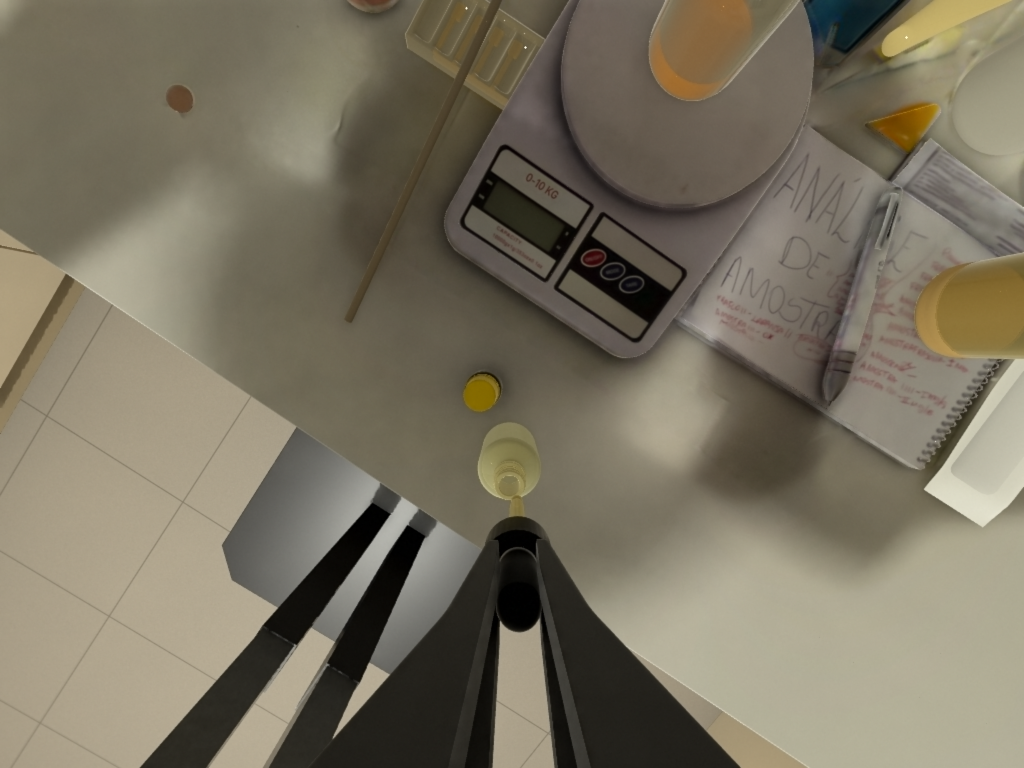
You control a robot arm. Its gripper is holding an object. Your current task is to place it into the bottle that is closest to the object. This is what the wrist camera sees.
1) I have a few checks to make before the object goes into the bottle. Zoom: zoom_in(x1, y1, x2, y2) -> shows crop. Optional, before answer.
zoom_in(480, 450, 580, 550)
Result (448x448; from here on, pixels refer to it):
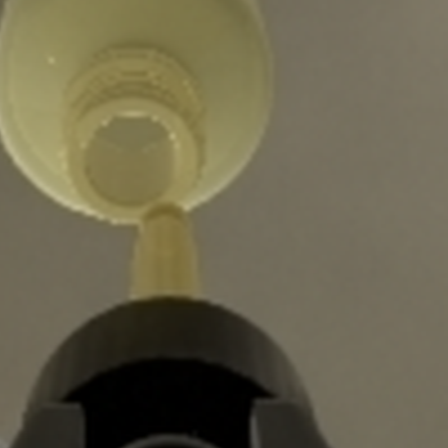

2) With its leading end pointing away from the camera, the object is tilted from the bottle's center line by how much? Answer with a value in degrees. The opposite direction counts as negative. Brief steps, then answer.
If it were straight, the object would be seen about 24° from end-on
It's seen about 16° from end-on
Its tail end leans 24 - 16 = 8° toward the camera, so its leading end points away from the camera
Answer: +8

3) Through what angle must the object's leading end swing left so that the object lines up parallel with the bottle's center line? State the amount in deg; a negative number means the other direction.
+1

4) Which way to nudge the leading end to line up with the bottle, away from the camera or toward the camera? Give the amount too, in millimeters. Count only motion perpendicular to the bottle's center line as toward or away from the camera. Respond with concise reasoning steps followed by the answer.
Leading end at (164, 220), bottle at (132, 160)
Gap along the axis ≈ 7.7 mm
Pushed straight in, it lands at (163, 193)
Its miss has a component of 33.6 px away from the camera
Scale that way ≈ 7.86 px/mm
Offset = 33.6 / 7.86 = 4.3 mm
Answer: 4.3 mm toward
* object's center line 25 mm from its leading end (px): (165, 291)
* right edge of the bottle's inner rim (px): (178, 159)
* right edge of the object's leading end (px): (188, 220)
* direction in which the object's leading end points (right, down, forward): [0.01, 0.05, 1.00]
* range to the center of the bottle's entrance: 19.8 cm
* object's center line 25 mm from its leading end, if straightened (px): (169, 327)
